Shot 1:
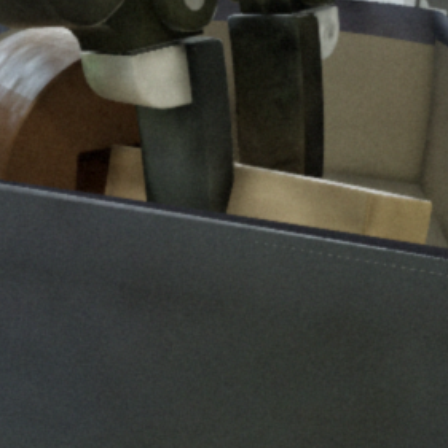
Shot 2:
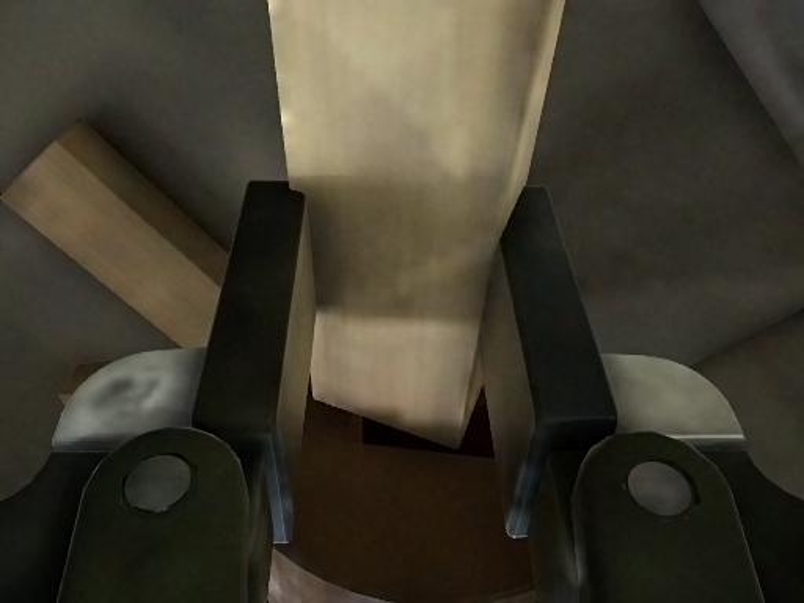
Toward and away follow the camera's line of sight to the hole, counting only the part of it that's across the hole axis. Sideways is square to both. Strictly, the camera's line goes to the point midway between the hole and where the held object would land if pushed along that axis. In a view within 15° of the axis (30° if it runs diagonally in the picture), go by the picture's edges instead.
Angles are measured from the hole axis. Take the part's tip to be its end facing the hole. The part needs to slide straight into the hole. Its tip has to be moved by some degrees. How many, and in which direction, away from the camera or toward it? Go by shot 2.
14 degrees, toward the camera.
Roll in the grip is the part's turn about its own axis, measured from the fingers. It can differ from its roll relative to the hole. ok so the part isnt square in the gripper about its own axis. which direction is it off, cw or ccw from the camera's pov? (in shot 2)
cw
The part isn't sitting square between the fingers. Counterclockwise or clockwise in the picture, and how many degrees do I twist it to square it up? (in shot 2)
Counterclockwise, 22°
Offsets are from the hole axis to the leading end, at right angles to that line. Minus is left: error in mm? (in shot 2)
-5 mm
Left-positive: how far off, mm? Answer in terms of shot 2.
5 mm
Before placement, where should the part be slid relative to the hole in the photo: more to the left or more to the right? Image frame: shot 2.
It should be slid more to the right.
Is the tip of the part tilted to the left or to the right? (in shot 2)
The tip is tilted to the left.
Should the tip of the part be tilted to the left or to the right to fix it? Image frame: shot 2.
The tip should be tilted to the right.
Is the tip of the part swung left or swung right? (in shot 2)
It's swung left.
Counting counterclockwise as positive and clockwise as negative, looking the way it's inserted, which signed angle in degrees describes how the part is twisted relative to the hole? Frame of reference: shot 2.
-13°
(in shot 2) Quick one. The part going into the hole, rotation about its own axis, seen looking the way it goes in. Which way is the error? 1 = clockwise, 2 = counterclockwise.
1
